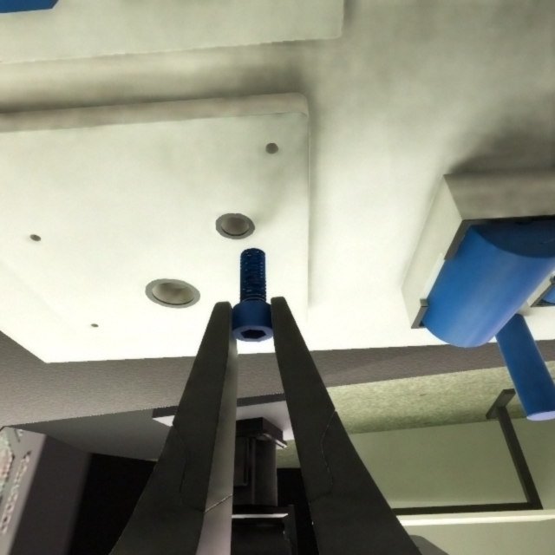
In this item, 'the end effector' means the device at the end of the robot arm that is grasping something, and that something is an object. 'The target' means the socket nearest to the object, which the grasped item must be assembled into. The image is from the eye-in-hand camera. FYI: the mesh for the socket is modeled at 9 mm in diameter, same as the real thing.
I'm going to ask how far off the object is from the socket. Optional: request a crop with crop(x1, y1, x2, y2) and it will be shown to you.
crop(160, 190, 320, 350)
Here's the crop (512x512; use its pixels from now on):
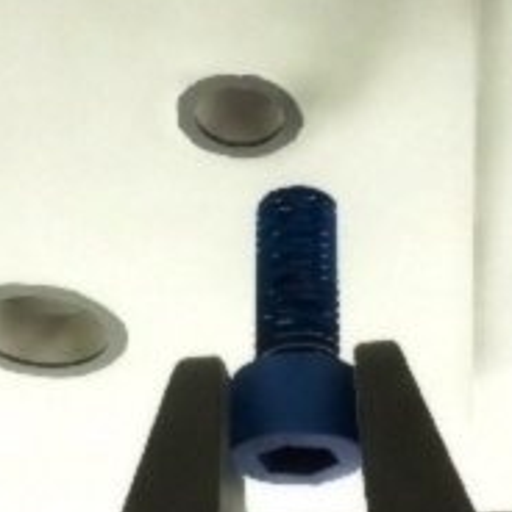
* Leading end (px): (296, 205)
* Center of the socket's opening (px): (239, 118)
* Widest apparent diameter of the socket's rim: 89 px
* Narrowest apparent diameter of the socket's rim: 60 px
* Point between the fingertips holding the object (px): (281, 366)
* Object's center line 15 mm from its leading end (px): (297, 334)
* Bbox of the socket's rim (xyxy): [194, 86, 283, 147]
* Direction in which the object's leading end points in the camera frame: [-0.04, -0.85, 0.52]
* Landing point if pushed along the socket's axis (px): (297, 142)
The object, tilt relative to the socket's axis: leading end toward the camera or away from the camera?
Toward
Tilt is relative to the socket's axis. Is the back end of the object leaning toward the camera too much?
No
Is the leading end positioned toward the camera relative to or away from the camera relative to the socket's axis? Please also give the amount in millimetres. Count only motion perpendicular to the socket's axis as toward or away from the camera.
3 mm away
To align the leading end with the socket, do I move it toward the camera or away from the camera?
Toward
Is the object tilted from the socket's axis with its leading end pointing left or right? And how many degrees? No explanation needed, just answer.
1° left
